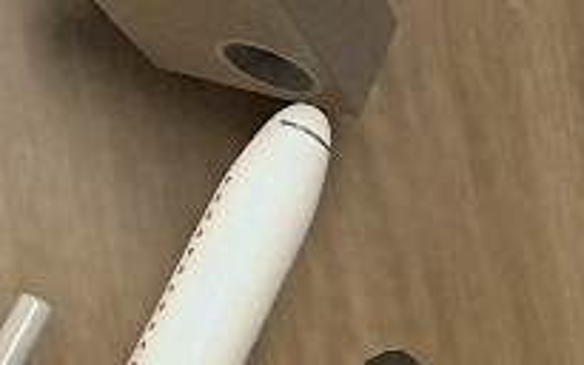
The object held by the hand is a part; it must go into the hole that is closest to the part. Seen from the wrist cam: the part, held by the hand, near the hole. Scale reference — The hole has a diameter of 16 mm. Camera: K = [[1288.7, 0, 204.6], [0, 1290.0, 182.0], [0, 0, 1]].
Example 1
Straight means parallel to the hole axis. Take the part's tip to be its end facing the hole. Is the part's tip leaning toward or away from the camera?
It's leaning away from the camera.
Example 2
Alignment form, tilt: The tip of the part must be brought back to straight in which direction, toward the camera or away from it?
The tip must be brought back 4.5° toward the camera.
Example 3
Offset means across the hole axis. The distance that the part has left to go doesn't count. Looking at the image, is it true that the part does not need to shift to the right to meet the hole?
Yes
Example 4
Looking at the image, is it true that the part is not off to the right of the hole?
No
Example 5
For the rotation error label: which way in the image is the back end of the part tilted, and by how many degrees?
Left, 3.2°
